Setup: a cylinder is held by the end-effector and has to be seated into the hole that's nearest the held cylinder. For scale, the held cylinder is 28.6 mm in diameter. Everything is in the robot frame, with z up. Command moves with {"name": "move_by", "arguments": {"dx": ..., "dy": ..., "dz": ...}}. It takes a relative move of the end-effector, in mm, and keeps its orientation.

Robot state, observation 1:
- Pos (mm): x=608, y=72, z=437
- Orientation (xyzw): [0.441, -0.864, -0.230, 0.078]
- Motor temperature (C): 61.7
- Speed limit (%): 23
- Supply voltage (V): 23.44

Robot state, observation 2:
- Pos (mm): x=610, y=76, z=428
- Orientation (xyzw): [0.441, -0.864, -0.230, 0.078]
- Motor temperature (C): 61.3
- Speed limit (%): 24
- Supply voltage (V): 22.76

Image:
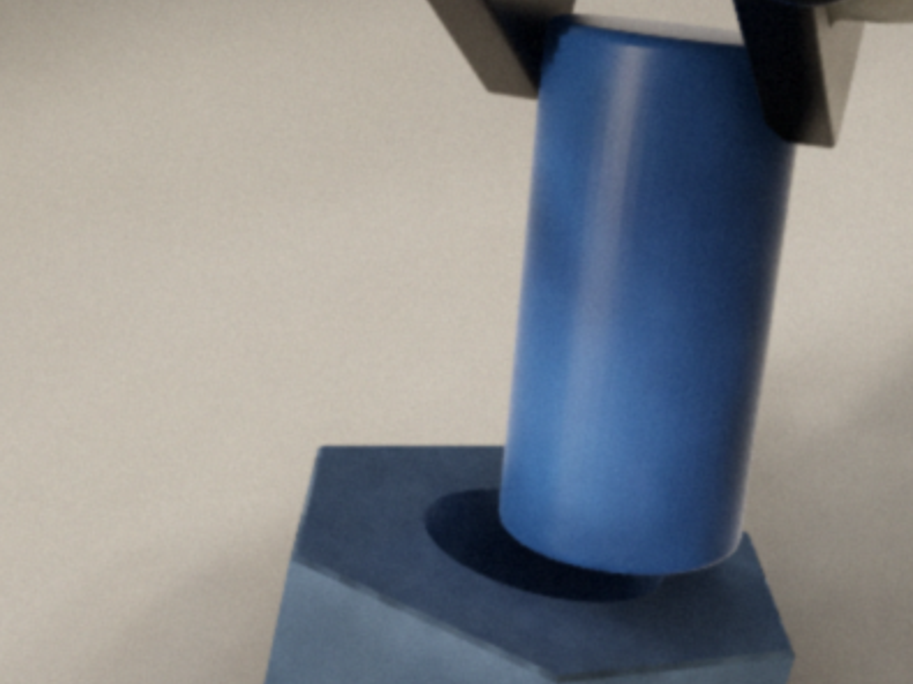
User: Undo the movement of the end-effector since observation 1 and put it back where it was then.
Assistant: {"name": "move_by", "arguments": {"dx": -2, "dy": -4, "dz": 9}}
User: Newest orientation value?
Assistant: [0.441, -0.864, -0.230, 0.078]
